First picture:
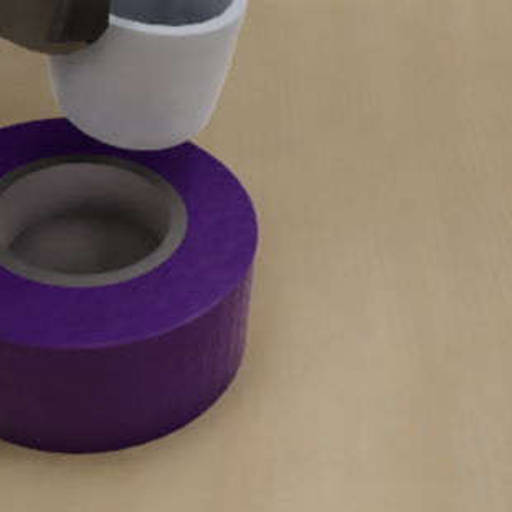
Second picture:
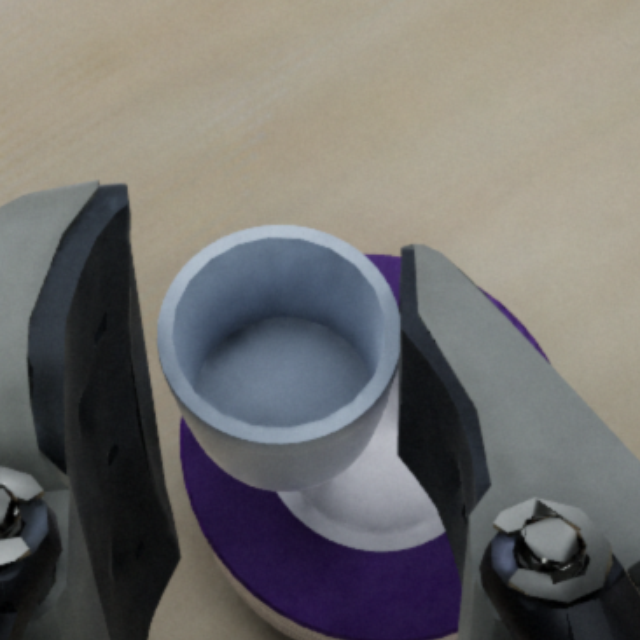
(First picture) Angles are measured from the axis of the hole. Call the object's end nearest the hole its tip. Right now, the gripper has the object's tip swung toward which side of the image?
Left

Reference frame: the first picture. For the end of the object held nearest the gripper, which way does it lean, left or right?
right

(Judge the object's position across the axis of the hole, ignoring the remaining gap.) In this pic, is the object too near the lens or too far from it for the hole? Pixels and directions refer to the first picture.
Too far

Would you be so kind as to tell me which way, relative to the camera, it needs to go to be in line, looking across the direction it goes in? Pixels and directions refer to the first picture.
Toward the camera

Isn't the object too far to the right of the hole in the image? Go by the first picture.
Yes

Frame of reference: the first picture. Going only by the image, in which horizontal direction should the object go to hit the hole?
Leftward

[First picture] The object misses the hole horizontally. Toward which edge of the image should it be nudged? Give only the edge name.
left

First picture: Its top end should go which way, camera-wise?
Away from the camera.
